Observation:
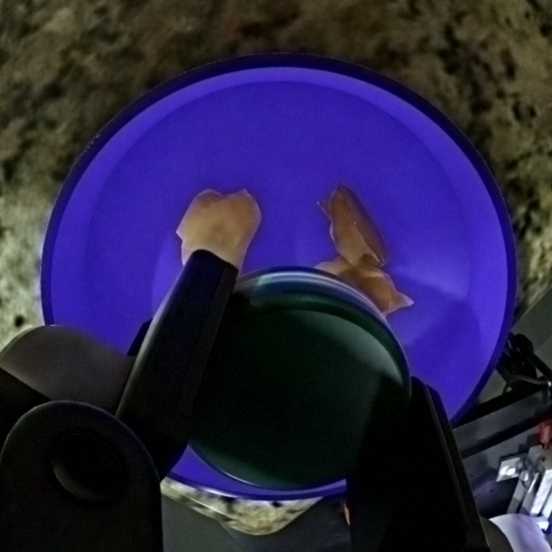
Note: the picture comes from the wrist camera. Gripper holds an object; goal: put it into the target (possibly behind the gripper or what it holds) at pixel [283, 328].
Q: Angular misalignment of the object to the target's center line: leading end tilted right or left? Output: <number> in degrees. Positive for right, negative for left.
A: 0
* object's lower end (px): (288, 367)
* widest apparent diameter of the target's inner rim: 457 px
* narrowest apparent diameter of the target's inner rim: 426 px
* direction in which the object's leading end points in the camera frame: [-0.13, -0.40, 0.91]
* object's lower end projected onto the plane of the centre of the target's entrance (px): (284, 328)
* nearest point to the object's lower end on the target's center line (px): (288, 366)
